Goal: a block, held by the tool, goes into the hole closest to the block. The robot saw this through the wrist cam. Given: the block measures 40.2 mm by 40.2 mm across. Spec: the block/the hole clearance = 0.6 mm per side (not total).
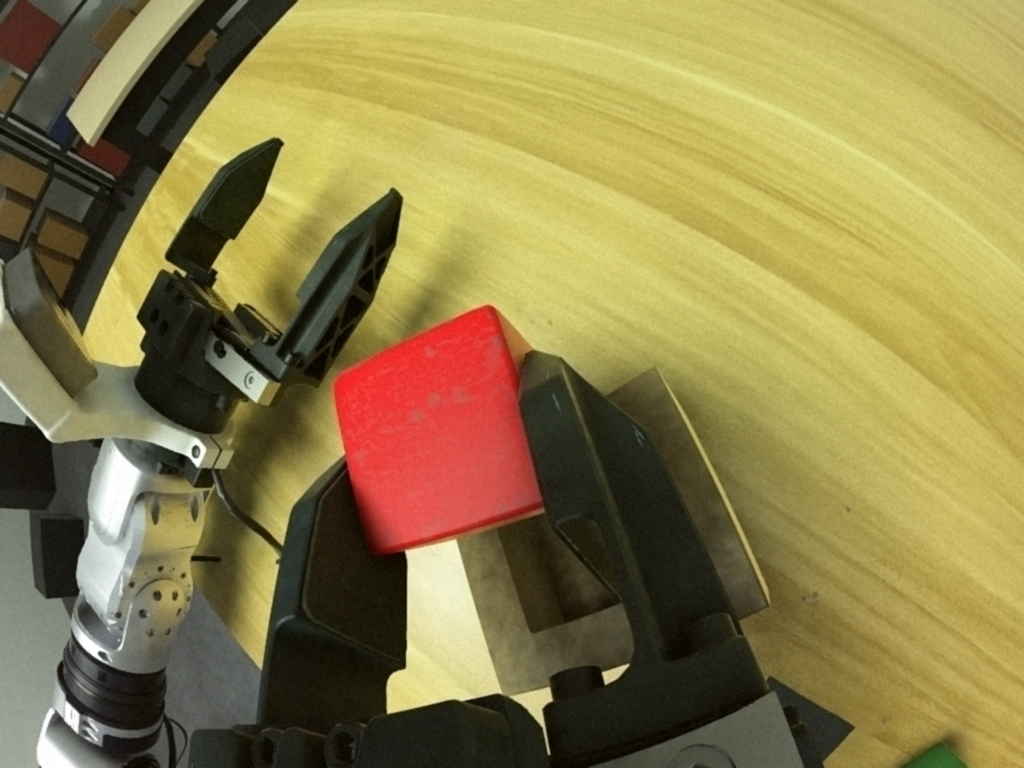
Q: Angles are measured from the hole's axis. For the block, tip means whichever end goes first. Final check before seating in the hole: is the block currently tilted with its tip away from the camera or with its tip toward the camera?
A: It is tilted with its tip 14.5° away from the camera.
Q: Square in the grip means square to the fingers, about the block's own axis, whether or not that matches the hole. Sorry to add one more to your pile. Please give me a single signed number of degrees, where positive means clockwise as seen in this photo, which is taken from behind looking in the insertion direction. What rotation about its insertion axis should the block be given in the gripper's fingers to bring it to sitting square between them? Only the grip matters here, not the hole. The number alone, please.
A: -5.0
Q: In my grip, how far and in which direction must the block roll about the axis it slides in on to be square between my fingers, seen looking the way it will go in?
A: 5.0° counterclockwise
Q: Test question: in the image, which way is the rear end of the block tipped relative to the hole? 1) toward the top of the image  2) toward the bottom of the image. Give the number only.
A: 2
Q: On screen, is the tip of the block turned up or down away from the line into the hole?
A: up
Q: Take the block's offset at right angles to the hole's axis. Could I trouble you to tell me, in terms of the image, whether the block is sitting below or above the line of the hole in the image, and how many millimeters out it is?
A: Above, 17.3 mm
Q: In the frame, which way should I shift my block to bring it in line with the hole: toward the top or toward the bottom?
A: bottom
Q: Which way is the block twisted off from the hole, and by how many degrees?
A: Clockwise, 5.6°
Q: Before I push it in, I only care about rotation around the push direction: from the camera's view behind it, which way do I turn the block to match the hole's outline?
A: Counterclockwise
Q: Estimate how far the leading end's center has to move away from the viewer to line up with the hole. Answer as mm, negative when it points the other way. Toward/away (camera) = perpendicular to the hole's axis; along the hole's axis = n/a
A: -23.5
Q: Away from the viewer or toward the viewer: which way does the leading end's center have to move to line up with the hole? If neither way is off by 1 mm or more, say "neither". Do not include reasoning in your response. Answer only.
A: toward
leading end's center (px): (496, 449)
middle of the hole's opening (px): (572, 537)
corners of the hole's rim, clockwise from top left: (487, 498), (612, 434), (675, 580), (530, 634)
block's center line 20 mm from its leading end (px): (466, 442)
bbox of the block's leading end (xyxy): [414, 354, 591, 541]
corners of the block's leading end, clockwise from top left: (414, 406), (541, 354), (591, 496), (451, 541)
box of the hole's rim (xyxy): [487, 434, 675, 634]
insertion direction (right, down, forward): [0.50, 0.33, 0.80]
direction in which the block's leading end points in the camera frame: [0.30, 0.21, 0.93]
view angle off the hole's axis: 22.9°
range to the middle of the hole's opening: 12.4 cm
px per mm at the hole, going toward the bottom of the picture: 3.8
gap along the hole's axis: 11.1 mm
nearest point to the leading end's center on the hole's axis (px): (554, 536)
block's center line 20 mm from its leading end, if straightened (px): (450, 430)
